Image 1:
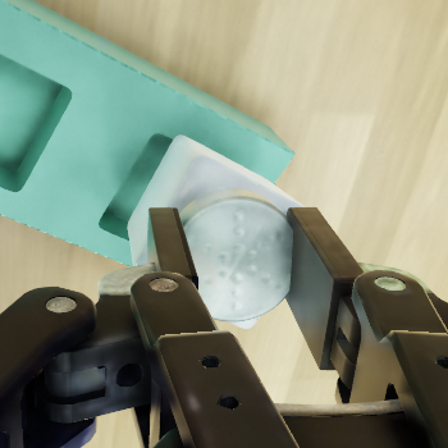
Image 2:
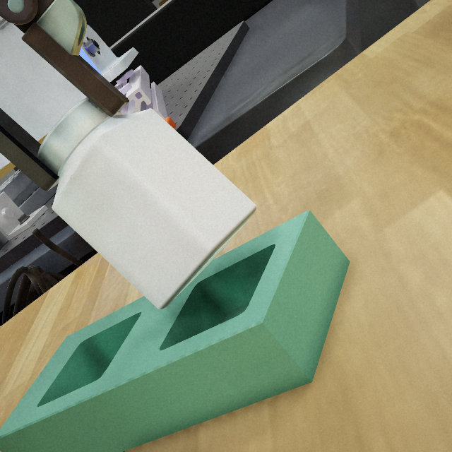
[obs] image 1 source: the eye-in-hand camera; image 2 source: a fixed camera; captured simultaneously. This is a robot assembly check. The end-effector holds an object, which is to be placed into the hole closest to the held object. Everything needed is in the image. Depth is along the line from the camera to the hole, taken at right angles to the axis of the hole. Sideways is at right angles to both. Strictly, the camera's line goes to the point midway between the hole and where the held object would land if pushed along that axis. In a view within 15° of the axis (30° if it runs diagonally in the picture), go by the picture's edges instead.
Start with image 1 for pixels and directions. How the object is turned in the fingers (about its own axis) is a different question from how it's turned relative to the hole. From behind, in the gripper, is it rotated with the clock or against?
with
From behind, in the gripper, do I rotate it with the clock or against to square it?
against
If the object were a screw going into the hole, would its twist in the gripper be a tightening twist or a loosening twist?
It would be a tightening twist of 28.2 degrees.
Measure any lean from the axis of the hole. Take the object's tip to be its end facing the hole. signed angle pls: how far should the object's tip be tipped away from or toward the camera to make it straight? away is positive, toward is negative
-19.5°
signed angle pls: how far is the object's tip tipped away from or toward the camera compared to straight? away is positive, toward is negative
+19.5°
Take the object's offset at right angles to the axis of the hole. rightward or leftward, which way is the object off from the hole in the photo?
rightward
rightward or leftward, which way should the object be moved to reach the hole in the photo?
leftward
